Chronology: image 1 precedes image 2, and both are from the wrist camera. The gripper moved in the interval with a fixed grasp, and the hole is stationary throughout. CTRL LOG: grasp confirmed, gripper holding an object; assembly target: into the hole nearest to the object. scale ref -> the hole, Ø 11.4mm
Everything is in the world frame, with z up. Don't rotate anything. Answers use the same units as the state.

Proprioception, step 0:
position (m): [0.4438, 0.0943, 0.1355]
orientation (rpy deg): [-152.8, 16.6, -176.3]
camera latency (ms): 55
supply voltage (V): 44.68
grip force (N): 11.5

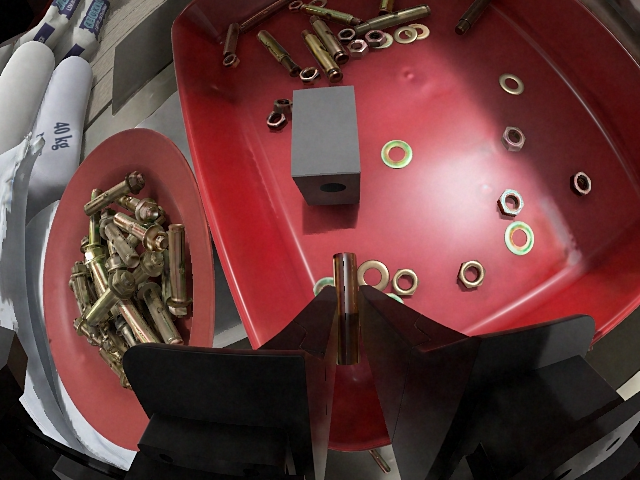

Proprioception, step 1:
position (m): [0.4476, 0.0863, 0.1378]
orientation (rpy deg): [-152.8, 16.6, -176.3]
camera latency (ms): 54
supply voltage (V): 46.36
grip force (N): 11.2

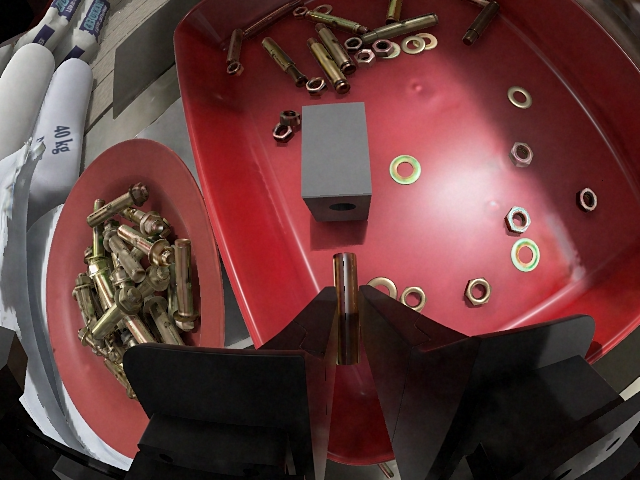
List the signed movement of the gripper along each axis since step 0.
[0.0038, -0.0080, 0.0023]

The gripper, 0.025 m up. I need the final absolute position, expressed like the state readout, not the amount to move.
[0.4476, 0.0863, 0.1628]
